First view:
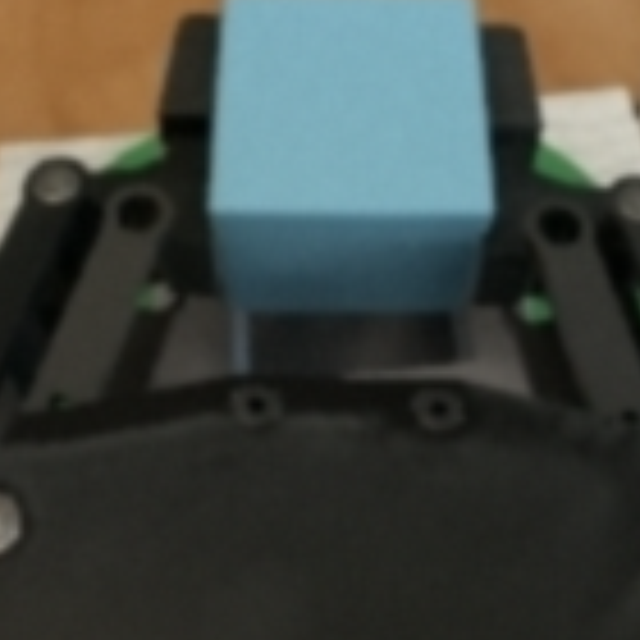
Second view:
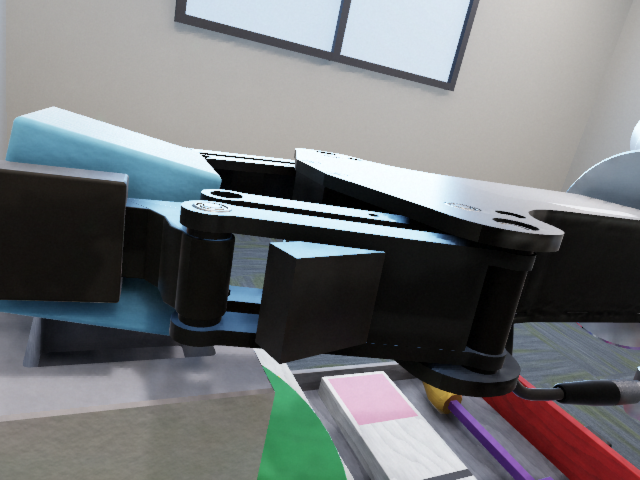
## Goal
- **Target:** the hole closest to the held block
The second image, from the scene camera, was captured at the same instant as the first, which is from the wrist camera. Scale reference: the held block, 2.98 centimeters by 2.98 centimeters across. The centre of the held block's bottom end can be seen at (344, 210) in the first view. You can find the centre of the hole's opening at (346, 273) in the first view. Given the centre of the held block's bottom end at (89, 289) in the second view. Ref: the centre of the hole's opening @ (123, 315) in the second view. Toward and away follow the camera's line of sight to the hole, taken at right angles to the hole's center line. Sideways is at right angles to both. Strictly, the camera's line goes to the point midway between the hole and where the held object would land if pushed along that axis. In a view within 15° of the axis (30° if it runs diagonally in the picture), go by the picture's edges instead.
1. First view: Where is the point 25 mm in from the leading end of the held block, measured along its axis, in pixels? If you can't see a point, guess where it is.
(349, 114)

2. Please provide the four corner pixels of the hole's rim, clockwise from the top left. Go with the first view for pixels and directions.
(231, 192), (443, 173), (476, 361), (234, 383)

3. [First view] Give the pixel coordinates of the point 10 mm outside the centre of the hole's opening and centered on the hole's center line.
(342, 231)

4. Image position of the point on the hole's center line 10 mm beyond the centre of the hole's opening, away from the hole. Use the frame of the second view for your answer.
(127, 270)

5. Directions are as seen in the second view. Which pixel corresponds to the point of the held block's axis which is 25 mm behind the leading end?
(123, 163)

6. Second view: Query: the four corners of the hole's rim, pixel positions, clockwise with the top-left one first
(42, 281), (189, 282), (217, 355), (21, 368)

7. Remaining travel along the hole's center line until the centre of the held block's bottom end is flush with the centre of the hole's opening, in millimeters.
5.7 mm

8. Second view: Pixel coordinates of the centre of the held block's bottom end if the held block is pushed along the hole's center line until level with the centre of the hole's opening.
(88, 315)

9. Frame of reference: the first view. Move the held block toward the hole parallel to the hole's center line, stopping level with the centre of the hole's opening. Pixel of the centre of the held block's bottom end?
(345, 234)

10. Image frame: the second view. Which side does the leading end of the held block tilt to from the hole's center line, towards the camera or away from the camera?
Towards

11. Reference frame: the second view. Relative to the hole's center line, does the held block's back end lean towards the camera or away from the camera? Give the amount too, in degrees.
Away, 3 degrees

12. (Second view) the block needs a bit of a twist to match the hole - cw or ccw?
ccw

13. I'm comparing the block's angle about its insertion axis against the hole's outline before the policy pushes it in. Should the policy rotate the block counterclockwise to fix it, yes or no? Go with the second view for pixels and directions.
Yes.

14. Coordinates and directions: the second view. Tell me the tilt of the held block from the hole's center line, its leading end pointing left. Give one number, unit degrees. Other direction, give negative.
10

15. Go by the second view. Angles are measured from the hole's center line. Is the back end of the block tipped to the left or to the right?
right

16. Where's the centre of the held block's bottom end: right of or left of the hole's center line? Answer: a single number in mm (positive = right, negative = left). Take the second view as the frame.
-6.4

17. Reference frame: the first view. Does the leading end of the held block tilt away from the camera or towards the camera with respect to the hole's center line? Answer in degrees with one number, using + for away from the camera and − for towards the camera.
10
